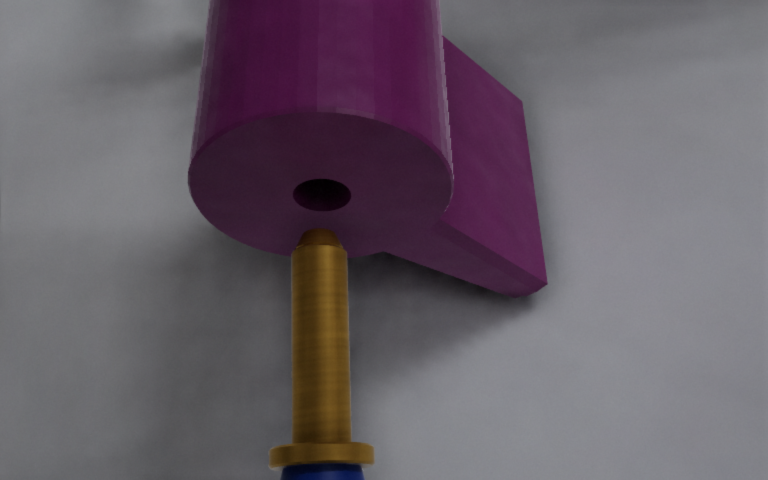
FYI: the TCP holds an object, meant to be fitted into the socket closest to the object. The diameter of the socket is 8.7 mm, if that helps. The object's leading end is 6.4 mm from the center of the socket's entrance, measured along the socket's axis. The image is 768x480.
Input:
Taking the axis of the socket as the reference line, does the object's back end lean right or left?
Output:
right

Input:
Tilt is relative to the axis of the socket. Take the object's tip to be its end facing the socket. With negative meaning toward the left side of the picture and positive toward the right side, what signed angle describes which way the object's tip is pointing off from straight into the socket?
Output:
-2°

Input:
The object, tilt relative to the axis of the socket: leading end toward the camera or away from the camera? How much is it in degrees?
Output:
toward, 11 degrees
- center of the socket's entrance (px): [322, 195]
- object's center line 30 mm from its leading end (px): [321, 444]
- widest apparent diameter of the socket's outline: 58 px
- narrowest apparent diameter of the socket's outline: 32 px
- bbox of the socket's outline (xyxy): [292, 178, 351, 211]
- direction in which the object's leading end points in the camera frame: [-0.04, -0.94, 0.34]
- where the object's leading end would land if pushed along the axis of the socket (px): [319, 196]
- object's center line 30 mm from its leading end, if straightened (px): [314, 435]
